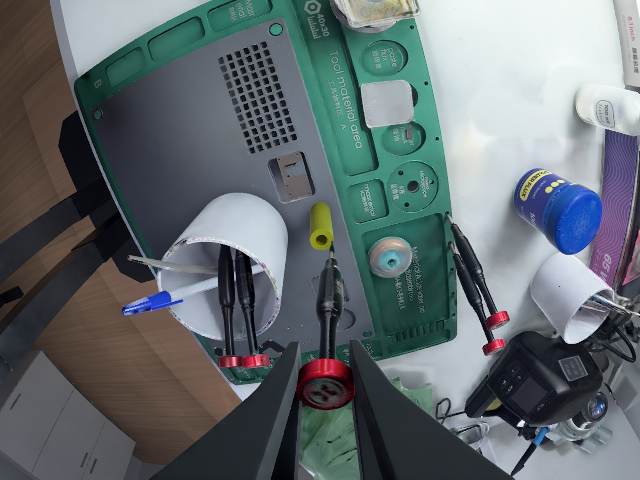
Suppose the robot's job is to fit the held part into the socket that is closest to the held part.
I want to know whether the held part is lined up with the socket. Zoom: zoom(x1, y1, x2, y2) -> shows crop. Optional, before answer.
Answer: zoom(260, 200, 360, 300)
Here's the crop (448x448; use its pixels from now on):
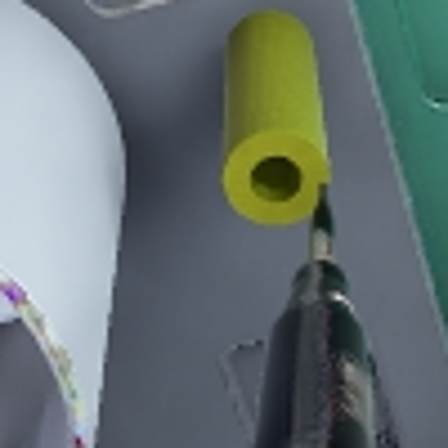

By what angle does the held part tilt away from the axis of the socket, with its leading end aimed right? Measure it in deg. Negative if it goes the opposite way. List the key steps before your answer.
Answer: Leading end at [324, 182]
50 mm back along its center line: [317, 338]
If it were straight, that would be at [346, 374]
The difference has a component of 25.8 px left
At about 8.37 px/mm, that's 25.8 / 8.37 = 3.1 mm
Its back end leans asin(3.1 / 50) = 4° that way, so its leading end points right
Answer: +4

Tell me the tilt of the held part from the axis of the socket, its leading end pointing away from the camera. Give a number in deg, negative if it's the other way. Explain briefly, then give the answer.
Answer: Leading end at [324, 182]
50 mm back along its center line: [317, 338]
If it were straight, that would be at [346, 374]
The difference has a component of 36.9 px closer to the camera
At about 6.85 px/mm, that's 36.9 / 6.85 = 5.4 mm
Its back end leans asin(5.4 / 50) = 6° that way, so its leading end points farther from the camera
Answer: +6

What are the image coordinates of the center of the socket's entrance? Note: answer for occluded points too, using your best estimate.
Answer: [276, 179]

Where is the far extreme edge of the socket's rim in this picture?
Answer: [278, 202]

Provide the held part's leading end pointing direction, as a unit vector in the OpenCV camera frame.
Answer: [0.05, -0.37, 0.93]

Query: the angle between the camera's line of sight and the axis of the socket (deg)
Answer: 27°

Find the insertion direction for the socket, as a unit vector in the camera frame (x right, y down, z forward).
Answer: [-0.02, -0.46, 0.89]

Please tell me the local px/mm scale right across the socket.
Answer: 6.6

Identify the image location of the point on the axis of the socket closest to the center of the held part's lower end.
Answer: [276, 182]

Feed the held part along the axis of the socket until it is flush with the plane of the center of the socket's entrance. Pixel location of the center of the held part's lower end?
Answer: [323, 180]
